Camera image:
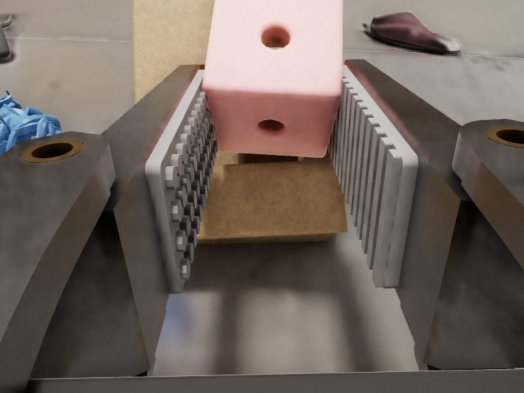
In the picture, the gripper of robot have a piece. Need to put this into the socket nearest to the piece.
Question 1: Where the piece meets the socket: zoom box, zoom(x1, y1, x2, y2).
zoom(140, 0, 420, 280)
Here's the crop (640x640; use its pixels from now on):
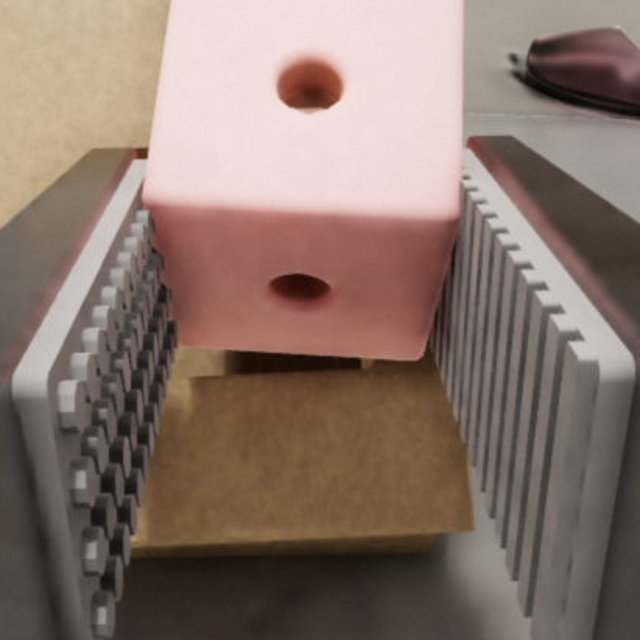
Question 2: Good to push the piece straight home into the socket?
Not yet. Swing the piece's back end 16 degrees toward the viewer, pivoting on its leading end. Turn it 7 degrees anticlockwise, as seen from its back end. Shift the piece 7.0 mm to the left. Then slide it straight in.
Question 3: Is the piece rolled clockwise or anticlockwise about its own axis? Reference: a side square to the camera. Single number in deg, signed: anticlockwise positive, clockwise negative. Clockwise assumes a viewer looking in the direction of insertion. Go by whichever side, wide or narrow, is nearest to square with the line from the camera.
-2
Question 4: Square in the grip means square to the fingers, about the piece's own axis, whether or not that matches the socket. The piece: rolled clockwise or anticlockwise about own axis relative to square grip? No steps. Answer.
clockwise
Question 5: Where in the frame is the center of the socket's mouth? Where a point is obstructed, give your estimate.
(250, 257)
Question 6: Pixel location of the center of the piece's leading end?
(306, 251)
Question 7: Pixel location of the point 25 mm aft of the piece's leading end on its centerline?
(309, 112)
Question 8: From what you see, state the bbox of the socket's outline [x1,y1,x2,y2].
[129, 137, 375, 379]
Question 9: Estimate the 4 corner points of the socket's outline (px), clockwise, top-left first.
(129, 148), (361, 137), (375, 368), (136, 379)
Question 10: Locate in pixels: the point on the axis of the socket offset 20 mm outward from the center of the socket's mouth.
(245, 203)
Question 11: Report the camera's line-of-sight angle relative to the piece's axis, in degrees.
33 degrees
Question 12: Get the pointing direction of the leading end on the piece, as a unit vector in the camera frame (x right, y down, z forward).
[0.01, 0.36, 0.93]
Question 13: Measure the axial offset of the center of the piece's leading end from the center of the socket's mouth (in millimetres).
4.3 mm
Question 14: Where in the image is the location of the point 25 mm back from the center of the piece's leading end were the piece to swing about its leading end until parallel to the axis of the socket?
(313, 176)
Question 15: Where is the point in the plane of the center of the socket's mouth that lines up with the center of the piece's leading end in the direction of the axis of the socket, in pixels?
(305, 260)
